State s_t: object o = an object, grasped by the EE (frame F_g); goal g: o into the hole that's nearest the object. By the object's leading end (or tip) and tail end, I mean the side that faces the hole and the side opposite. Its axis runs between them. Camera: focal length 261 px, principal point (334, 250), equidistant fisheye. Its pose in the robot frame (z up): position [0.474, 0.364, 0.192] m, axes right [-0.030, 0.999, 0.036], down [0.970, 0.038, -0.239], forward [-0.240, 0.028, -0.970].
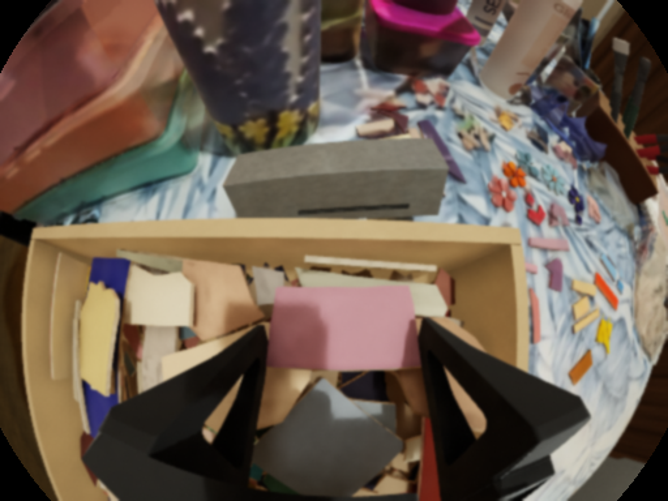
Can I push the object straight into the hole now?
Not yet. Turn the object 4 degrees anticlockwise, as seen from its tail end. Move the object 7.3 mm to the right and 5.2 mm nearer to the camera. Then guide it straight in.
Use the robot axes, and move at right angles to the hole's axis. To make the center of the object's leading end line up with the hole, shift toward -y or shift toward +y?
+y
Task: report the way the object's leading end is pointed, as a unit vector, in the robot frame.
[-0.92, 0.00, -0.40]
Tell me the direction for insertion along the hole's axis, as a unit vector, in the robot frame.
[-0.91, 0.00, -0.42]
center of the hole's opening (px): (353, 209)
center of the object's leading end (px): (342, 287)
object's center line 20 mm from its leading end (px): (342, 324)
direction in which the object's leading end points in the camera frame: [0.01, -0.79, 0.61]
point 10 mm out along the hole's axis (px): (353, 220)
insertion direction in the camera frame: [0.01, -0.78, 0.62]
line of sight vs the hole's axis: 42 degrees
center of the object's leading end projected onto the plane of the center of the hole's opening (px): (341, 215)
